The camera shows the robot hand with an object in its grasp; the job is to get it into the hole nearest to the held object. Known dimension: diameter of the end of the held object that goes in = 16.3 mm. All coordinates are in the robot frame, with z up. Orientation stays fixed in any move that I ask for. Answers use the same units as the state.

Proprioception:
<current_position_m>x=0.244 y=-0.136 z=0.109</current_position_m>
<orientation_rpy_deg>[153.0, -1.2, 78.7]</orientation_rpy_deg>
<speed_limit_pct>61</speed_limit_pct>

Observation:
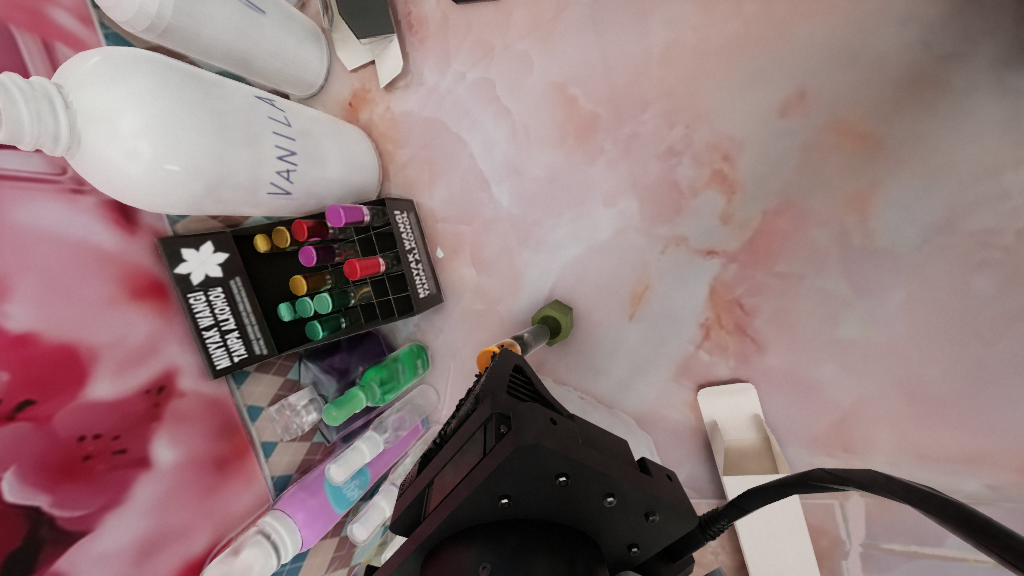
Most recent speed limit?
61%
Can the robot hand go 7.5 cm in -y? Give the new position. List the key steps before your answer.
Now at x=0.244 y=-0.136 z=0.109
Move by x=0.000 y=-0.075 z=0.000
x: 0.244 + 0.000 = 0.244
y: -0.136 - 0.075 = -0.211
z: 0.109 + 0.000 = 0.109
So: x=0.244 y=-0.211 z=0.109
